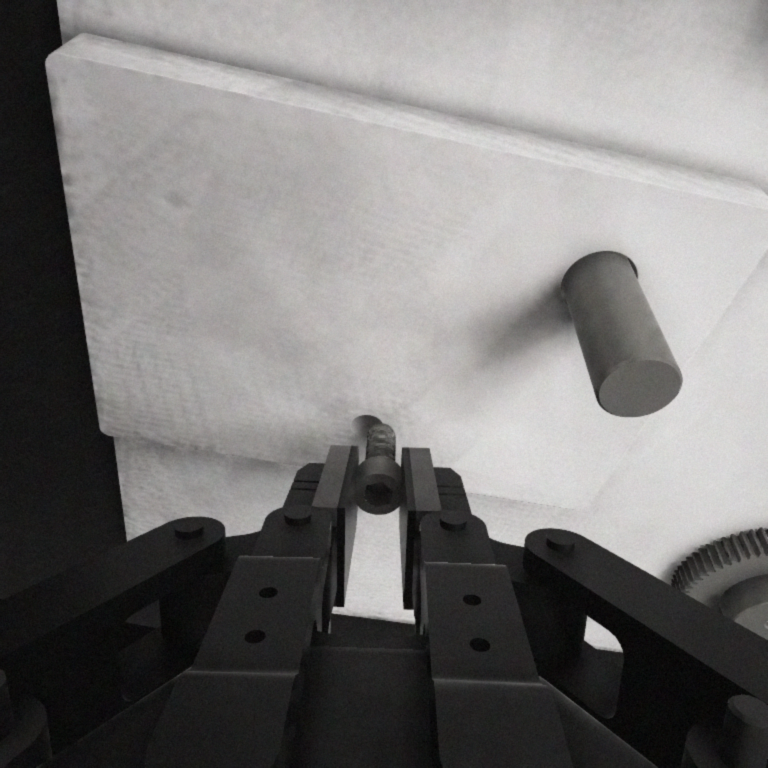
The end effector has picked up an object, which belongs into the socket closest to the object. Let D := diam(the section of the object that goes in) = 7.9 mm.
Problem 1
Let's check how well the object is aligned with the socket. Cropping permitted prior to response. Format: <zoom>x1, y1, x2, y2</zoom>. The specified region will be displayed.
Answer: <zoom>280, 350, 460, 530</zoom>
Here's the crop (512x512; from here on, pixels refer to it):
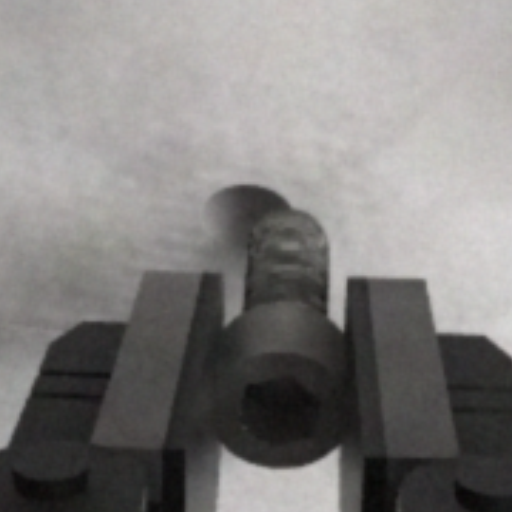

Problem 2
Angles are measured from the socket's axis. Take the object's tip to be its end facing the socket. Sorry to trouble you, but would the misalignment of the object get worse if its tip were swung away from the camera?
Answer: Yes
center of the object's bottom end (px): (289, 243)
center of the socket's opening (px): (247, 218)
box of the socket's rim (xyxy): [202, 186, 292, 249]
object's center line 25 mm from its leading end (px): (281, 392)
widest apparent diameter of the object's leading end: 81 px
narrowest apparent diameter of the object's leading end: 69 px
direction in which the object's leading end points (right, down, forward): [0.03, -0.44, 0.90]
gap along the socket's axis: 2.8 mm
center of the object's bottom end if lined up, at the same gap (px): (245, 239)
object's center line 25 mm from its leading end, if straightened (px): (277, 451)
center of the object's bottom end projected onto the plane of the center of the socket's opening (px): (290, 222)
